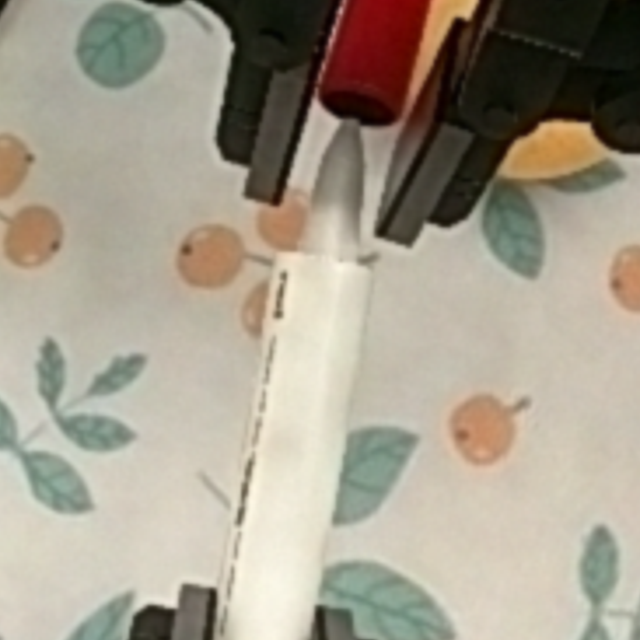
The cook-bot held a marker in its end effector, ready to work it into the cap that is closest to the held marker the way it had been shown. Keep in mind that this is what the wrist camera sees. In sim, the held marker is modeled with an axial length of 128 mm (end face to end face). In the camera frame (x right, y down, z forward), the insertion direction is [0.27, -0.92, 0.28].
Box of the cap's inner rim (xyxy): [321, 90, 394, 127]
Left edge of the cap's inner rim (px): [321, 99]
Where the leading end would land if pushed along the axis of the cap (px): [354, 107]
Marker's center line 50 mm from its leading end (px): [302, 398]
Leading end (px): [350, 119]
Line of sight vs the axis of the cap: 66°

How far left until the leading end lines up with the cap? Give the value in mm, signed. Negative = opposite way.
-0.8
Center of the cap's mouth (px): [358, 109]
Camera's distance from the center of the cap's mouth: 20.8 cm
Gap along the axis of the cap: 2.5 mm

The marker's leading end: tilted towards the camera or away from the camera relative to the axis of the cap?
Towards

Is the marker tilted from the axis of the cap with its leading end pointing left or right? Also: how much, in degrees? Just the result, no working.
Left, 6°

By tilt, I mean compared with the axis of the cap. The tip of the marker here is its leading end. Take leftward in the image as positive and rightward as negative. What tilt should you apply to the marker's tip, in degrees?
-6°
